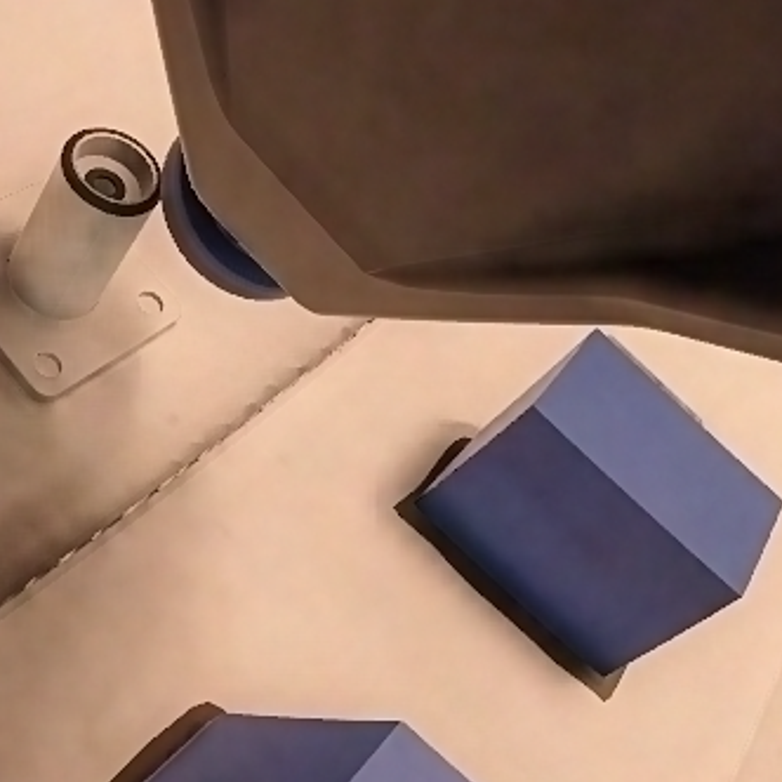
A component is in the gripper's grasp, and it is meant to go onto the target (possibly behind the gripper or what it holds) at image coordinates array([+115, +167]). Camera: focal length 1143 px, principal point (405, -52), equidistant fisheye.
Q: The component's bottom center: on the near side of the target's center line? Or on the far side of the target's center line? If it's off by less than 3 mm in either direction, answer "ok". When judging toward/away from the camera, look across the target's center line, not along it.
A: ok
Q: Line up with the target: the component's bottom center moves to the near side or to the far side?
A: far side
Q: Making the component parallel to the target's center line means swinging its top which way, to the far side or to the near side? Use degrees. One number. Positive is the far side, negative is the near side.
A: +18
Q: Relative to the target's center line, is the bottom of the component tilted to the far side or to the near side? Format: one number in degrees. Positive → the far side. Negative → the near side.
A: +18
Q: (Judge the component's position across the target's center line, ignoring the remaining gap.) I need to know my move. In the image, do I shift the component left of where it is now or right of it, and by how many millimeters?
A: Left of it, 9.9 mm
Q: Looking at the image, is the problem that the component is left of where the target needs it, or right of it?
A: It's right of it.
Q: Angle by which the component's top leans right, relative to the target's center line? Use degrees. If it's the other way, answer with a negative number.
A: +10
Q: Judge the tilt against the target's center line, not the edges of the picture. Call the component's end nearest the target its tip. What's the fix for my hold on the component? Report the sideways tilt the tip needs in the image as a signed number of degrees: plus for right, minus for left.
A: 10°
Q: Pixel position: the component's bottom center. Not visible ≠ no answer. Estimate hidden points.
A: (251, 204)
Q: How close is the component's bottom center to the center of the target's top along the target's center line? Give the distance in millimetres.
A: 5.2 mm
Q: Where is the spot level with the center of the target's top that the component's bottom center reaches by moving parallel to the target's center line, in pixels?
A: (222, 245)
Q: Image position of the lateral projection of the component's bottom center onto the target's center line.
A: (139, 123)
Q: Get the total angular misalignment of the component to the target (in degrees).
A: 20
